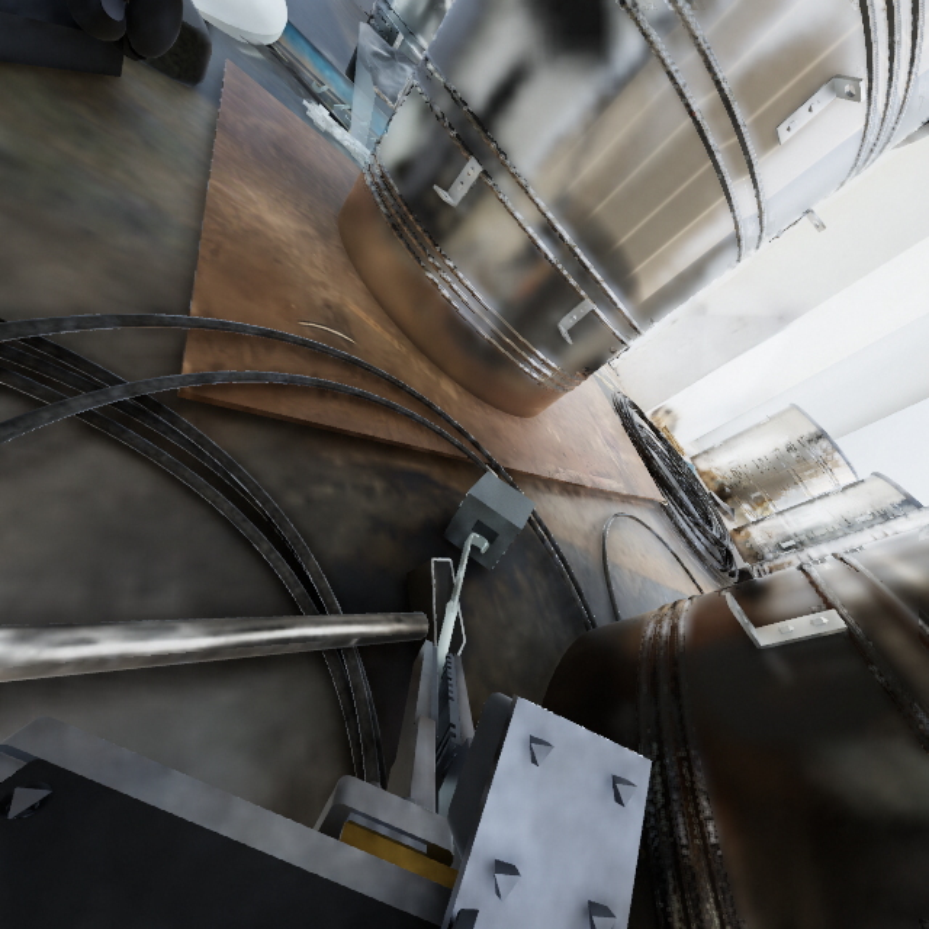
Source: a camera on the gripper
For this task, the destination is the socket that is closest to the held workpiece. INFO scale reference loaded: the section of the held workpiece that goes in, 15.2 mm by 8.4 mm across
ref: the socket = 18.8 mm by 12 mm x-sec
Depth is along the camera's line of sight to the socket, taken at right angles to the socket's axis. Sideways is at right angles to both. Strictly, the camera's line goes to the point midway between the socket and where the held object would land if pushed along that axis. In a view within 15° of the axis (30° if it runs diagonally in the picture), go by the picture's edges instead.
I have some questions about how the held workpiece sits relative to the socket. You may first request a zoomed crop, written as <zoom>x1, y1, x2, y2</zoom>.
<zoom>380, 460, 530, 610</zoom>
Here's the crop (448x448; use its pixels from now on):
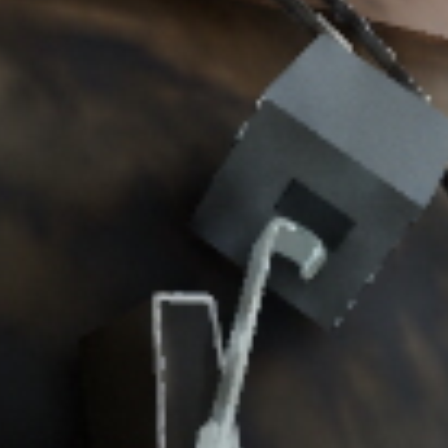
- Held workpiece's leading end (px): [292, 237]
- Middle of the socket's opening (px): [313, 215]
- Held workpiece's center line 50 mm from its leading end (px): [259, 398]
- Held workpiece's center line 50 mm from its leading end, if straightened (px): [195, 373]
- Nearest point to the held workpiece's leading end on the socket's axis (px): [293, 244]
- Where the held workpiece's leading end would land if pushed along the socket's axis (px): [312, 209]
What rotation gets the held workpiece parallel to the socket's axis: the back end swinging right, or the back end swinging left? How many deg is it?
Left, 15°
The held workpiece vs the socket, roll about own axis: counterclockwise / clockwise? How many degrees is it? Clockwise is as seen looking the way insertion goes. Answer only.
0°
